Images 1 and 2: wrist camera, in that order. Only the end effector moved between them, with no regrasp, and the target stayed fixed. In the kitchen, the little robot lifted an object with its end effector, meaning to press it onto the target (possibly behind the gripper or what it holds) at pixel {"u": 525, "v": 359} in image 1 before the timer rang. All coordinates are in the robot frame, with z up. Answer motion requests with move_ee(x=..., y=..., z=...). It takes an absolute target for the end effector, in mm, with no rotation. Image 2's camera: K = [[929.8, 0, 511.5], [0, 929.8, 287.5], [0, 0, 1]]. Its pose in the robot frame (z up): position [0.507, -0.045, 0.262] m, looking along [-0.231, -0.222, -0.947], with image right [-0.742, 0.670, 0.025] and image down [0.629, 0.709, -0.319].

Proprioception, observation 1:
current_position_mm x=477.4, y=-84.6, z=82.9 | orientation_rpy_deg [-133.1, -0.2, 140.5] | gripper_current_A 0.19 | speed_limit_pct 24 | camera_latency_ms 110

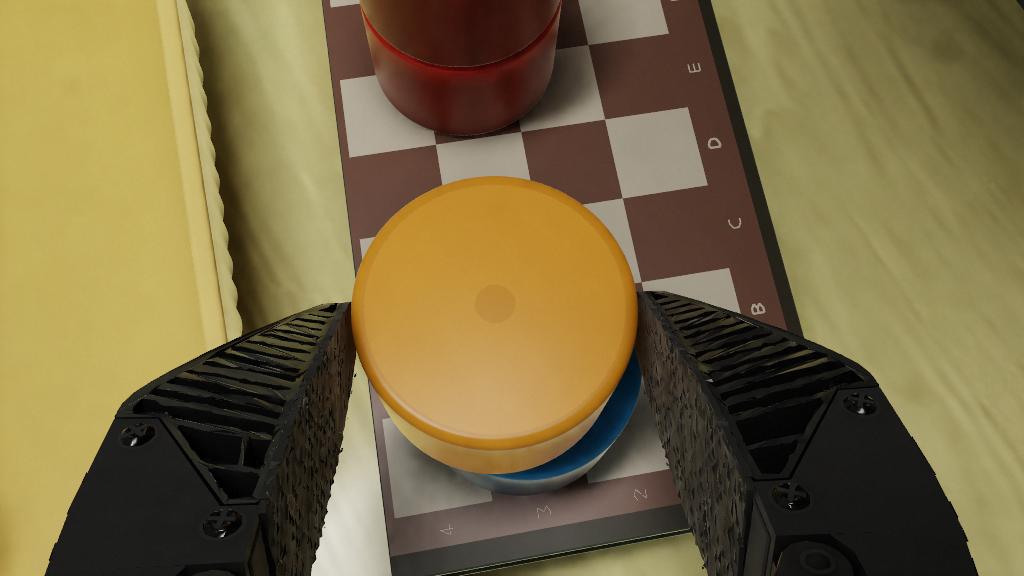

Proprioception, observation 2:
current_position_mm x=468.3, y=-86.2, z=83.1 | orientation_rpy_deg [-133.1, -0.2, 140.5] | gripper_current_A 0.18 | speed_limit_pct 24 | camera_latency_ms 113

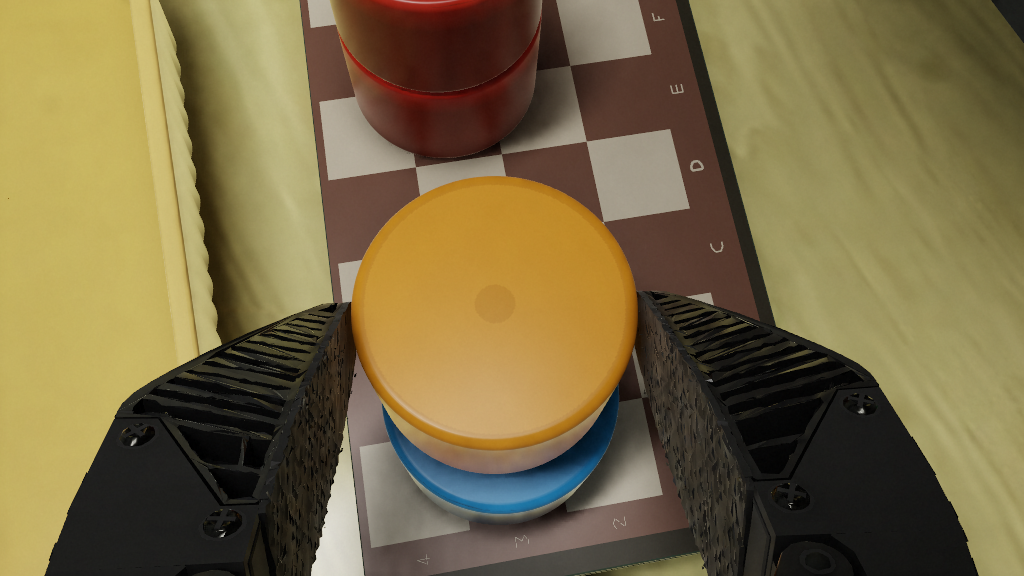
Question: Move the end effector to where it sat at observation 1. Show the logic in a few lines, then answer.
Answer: Now at x=468.3, y=-86.2, z=83.1
Move by x=9.1, y=1.6, z=-0.2
x: 468.3 + 9.1 = 477.4
y: -86.2 + 1.6 = -84.6
z: 83.1 - 0.2 = 82.9
So: move_ee(x=477.4, y=-84.6, z=82.9)
